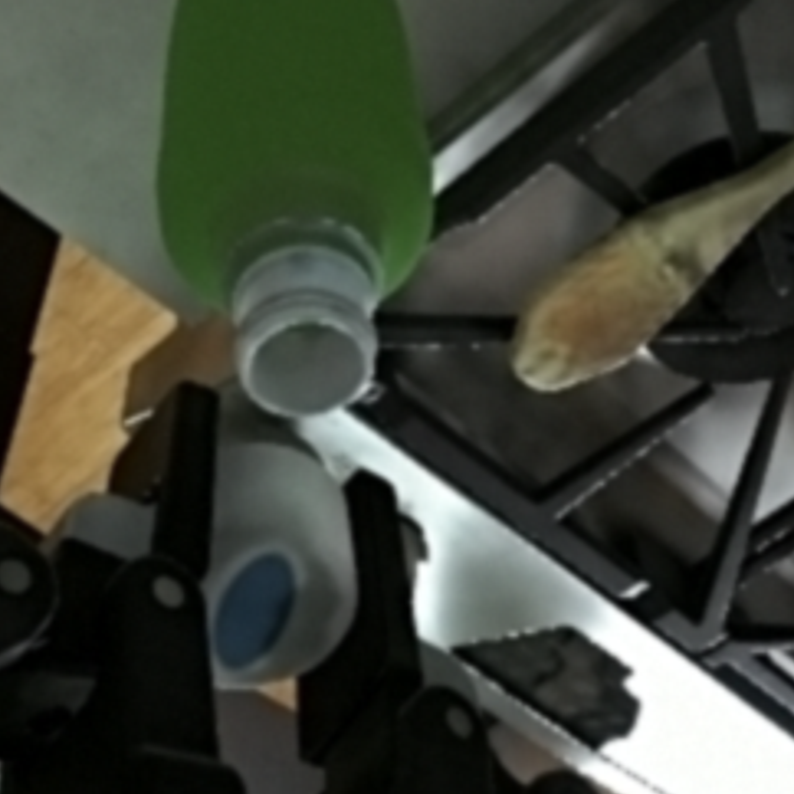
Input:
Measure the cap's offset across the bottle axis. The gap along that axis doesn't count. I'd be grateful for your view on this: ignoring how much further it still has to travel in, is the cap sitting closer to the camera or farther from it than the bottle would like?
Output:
closer

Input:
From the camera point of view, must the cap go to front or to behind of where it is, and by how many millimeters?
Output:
To behind, 6.8 mm

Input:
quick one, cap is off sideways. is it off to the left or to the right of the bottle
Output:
to the left

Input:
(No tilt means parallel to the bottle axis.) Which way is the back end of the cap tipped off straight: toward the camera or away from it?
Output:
The back end is tipped toward the camera.

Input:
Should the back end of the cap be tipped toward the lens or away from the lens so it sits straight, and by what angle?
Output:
Away from the lens, 8°
